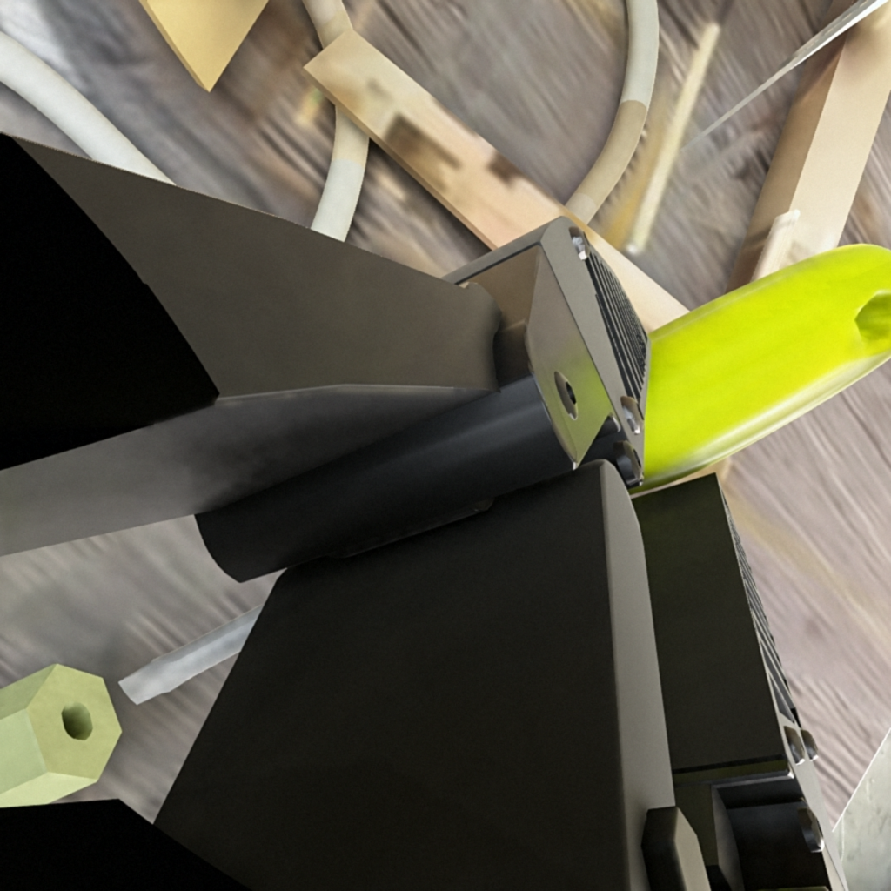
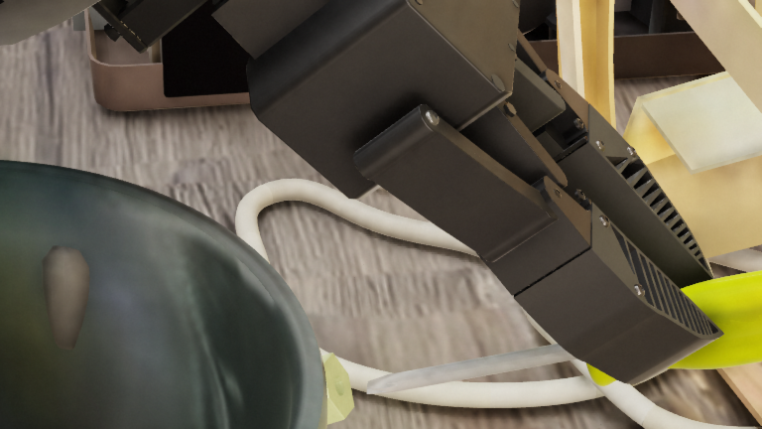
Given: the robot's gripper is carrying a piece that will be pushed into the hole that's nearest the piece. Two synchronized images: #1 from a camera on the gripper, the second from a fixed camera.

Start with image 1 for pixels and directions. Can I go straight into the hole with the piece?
No. Swing the piece's tail end 3.2 degrees toward the bottom of the picture and 7.0 degrees toward the viewer, pivoting on its leading end. Shift the piece 0.7 mm toward the bottom of the picture and 3.4 mm toward the viewer. Then guide it straight in.
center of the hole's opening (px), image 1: (77, 720)
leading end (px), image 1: (127, 693)
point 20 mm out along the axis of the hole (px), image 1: (172, 677)
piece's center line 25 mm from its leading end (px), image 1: (249, 629)
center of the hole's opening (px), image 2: (339, 385)
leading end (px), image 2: (367, 387)
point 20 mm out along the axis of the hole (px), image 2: (396, 368)
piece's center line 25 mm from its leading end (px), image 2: (443, 373)
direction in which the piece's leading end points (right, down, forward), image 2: [-0.95, 0.20, 0.25]
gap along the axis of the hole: 8.3 mm
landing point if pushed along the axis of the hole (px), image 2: (343, 394)
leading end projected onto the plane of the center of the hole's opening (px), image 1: (89, 711)
